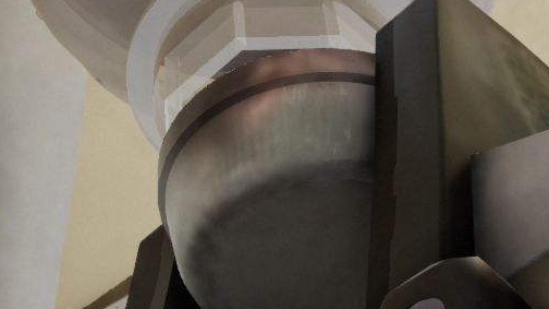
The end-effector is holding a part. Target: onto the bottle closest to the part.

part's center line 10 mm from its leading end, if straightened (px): (326, 245)
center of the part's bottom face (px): (317, 172)
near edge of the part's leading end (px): (305, 48)
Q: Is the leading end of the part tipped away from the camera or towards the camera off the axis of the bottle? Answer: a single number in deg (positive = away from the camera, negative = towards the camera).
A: -5.3
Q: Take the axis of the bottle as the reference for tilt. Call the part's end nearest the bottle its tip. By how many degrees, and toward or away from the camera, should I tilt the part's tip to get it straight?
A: 5.3 degrees, away from the camera.
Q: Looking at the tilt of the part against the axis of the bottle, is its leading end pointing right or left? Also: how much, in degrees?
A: 0.1° left
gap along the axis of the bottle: 5.5 mm
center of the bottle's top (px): (286, 136)
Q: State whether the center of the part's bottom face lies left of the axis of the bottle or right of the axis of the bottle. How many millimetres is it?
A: 2.6 mm right
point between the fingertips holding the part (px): (356, 164)
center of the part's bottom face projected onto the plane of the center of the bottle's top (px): (313, 136)
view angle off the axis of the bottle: 38.5°
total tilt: 5.3°
